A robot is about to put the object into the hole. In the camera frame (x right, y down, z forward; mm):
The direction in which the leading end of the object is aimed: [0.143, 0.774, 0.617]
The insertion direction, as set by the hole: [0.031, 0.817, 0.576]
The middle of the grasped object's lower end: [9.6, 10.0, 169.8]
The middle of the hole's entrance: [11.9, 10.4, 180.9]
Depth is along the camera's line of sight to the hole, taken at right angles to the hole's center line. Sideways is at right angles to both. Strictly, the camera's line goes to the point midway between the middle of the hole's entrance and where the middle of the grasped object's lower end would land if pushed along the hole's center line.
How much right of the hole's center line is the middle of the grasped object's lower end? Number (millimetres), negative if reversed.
-1.6
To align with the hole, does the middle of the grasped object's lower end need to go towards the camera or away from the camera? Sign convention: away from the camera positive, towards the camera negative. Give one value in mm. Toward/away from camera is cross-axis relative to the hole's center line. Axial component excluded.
+9.0
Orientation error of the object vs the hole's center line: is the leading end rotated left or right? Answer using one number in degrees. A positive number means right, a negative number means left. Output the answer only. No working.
+6
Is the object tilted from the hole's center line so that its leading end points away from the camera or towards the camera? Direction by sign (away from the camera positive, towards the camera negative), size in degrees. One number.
+4
